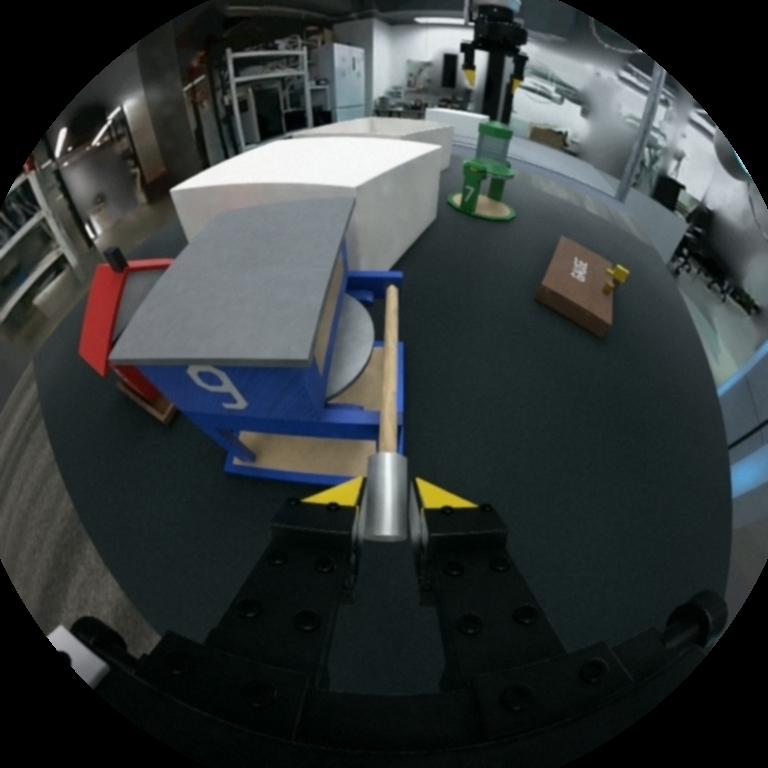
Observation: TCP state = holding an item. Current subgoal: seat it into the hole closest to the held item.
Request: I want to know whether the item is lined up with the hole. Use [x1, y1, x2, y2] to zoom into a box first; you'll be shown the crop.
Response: [360, 230, 460, 330]
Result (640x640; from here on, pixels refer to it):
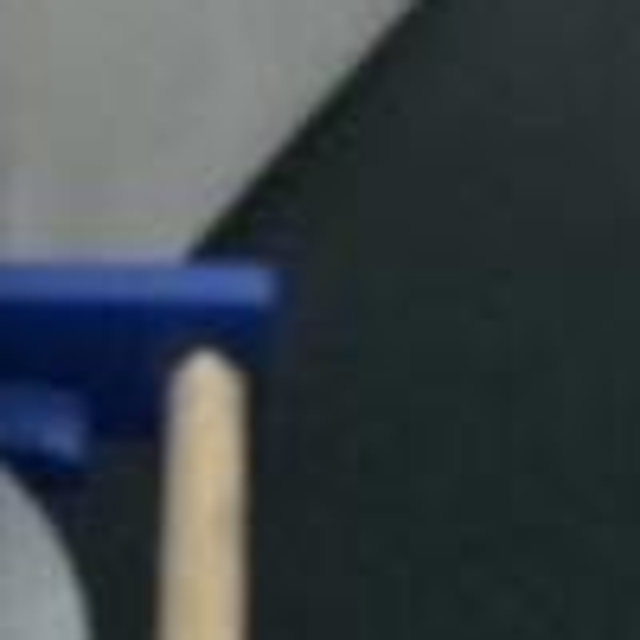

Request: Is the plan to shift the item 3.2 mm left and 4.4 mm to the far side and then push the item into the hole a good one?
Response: Not yet. Tilt the item's rear end 6.7 deg to the far side, pivoting on its leading end. Then make that move, and push it straight in.

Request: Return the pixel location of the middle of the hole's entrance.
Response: (179, 373)

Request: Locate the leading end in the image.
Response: (206, 363)

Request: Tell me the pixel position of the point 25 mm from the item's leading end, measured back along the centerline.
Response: (203, 484)

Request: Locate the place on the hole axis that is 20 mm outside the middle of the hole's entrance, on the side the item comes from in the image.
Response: (174, 481)

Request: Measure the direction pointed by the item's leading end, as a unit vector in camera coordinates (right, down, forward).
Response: [0.03, -0.78, 0.63]

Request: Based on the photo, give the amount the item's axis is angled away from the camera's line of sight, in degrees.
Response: 32.1

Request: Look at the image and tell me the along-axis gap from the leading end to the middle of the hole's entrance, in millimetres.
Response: 3.4

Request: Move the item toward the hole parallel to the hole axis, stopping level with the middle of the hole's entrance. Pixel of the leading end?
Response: (207, 346)

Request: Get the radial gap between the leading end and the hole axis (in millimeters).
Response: 5.4
